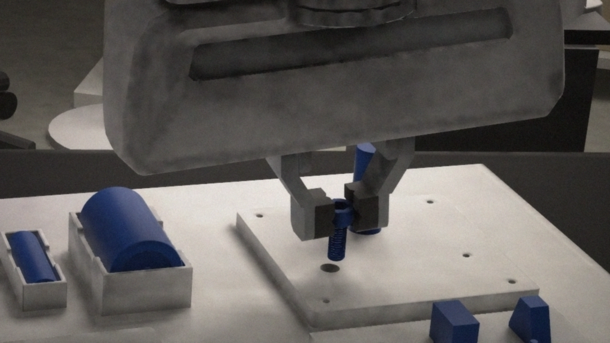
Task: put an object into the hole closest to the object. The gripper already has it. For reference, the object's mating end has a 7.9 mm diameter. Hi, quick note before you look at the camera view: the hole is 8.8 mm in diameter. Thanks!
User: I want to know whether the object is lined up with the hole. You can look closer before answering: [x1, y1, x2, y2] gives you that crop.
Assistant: [280, 180, 380, 280]
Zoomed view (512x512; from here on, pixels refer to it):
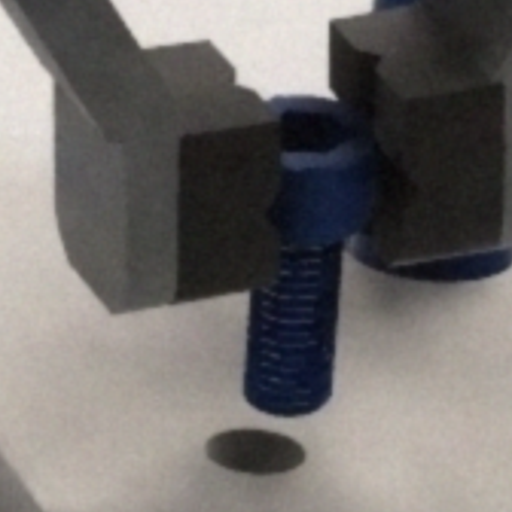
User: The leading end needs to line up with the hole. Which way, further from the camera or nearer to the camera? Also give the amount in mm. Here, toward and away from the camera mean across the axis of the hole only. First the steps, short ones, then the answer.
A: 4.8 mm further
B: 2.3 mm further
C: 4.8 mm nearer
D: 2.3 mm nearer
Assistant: Leading end at (287, 394), hole at (254, 450)
Gap along the axis ≈ 4.6 mm
Pushed straight in, it lands at (282, 441)
Its miss has a component of 11.4 px further from the camera
Scale that way ≈ 4.95 px/mm
Offset = 11.4 / 4.95 = 2.3 mm
Answer: D
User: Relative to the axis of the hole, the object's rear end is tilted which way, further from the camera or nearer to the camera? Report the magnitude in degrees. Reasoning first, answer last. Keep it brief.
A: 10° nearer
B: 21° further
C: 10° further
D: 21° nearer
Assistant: Leading end at (287, 394)
20 mm back along its center line: (301, 207)
If it were straight, that would be at (305, 187)
The difference has a component of 16.2 px nearer to the camera
At about 4.7 px/mm, that's 16.2 / 4.7 = 3.4 mm
Its rear end leans asin(3.4 / 20) = 10° that way, so its leading end points further from the camera
Answer: A
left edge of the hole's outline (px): (204, 446)
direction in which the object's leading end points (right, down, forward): [-0.05, 0.84, 0.54]
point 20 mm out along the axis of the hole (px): (273, 244)
